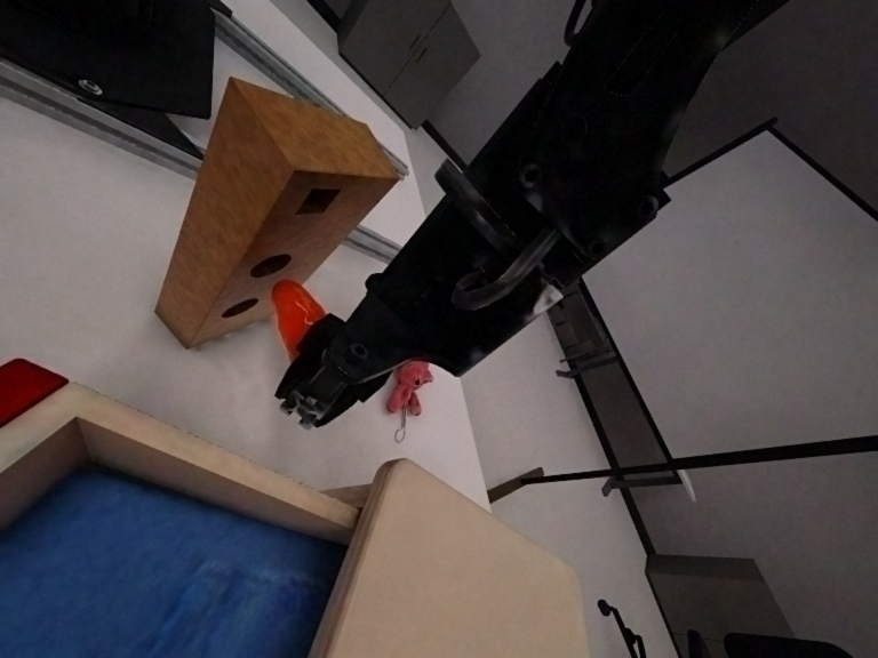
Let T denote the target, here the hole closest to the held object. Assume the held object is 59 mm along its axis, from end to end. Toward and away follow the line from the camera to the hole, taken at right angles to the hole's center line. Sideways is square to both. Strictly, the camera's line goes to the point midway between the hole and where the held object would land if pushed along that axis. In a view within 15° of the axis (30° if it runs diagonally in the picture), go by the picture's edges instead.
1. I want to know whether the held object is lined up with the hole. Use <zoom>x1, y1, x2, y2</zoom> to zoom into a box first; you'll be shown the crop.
<zoom>230, 230, 360, 360</zoom>
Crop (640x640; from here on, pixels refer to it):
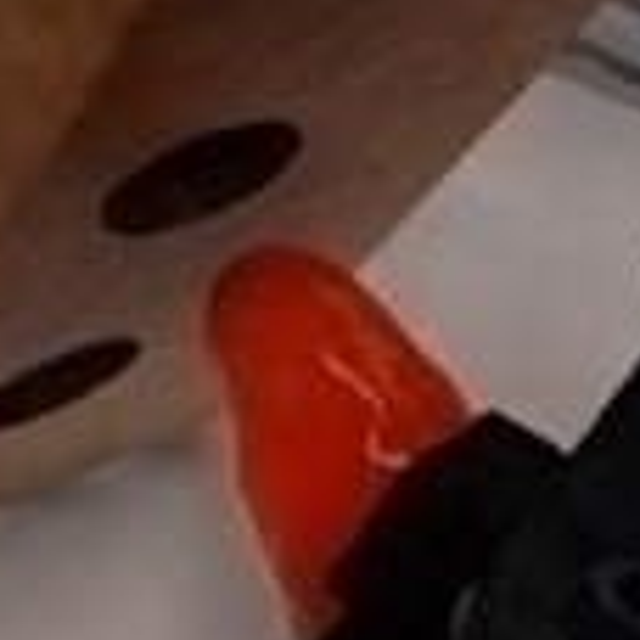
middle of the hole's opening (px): (206, 177)
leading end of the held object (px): (251, 250)
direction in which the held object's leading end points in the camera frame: [-0.40, -0.89, -0.19]
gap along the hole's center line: 6 mm
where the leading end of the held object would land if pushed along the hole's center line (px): (208, 192)
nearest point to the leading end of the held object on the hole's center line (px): (250, 237)

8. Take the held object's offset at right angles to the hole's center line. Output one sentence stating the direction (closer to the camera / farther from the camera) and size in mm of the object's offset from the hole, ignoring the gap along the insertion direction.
The object is 4 mm farther from the camera.

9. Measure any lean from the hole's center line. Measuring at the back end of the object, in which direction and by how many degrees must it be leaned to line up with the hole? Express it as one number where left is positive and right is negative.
-8°

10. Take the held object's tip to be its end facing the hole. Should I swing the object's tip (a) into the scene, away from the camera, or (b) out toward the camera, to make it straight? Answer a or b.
a

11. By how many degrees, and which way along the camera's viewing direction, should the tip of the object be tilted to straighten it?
6° away from the camera
